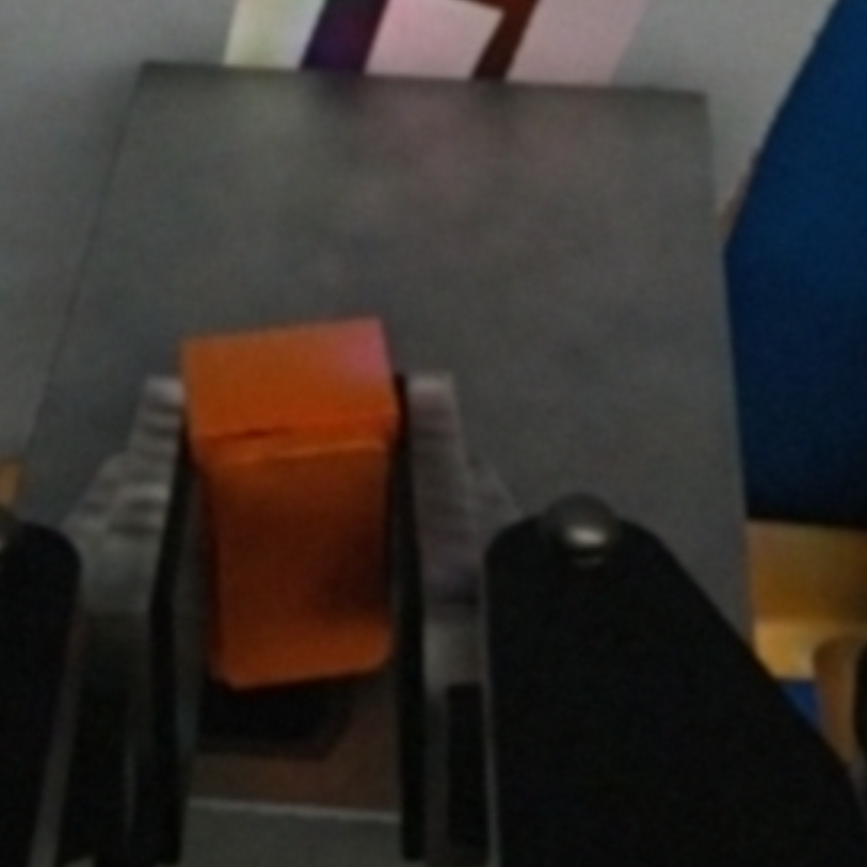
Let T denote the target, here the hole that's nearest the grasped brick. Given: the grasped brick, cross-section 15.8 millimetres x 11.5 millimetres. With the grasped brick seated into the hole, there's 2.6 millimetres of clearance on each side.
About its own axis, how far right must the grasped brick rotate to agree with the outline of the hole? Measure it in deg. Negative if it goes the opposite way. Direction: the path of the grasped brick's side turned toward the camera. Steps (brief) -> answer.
Across its leading end, its midline runs from (206, 642) to (388, 617)
Matched to the hole, that would run from (207, 623) to (389, 635)
So it's rolled about 14° right
Answer: -14

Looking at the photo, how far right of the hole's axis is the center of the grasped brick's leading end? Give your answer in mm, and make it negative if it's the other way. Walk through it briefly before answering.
Leading end at (297, 629), hole at (211, 651)
Gap along the axis ≈ 2.9 mm
Pushed straight in, it lands at (298, 651)
Its miss has a component of 86.4 px right
Scale that way ≈ 11.53 px/mm
Offset = 86.4 / 11.53 = 7.5 mm
Answer: +7.5

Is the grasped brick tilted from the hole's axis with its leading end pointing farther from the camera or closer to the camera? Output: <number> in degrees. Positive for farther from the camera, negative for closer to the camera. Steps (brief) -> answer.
Leading end at (297, 629)
30 mm back along its center line: (289, 399)
If it were straight, that would be at (293, 380)
The difference has a component of 19.0 px closer to the camera
At about 9.37 px/mm, that's 19.0 / 9.37 = 2.0 mm
Its tail end leans asin(2.0 / 30) = 4° that way, so its leading end points farther from the camera
Answer: +4

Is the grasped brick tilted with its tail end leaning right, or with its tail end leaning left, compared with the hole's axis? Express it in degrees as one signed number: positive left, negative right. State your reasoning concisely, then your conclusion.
Leading end at (297, 629)
30 mm back along its center line: (289, 399)
If it were straight, that would be at (293, 380)
The difference has a component of 4.9 px left
At about 12.94 px/mm, that's 4.9 / 12.94 = 0.4 mm
Its tail end leans asin(0.4 / 30) = 1° that way, so its leading end points right
Answer: +1

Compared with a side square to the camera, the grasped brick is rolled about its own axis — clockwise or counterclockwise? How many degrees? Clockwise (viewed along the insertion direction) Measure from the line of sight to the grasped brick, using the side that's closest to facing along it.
Counterclockwise, 6°

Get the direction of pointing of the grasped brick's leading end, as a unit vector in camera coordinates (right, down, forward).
[-0.01, 0.78, 0.62]

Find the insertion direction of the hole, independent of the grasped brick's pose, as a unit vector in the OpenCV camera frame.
[-0.01, 0.82, 0.57]

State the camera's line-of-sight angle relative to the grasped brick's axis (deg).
34°

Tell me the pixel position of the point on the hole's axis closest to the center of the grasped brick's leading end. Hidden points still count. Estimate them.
(210, 630)
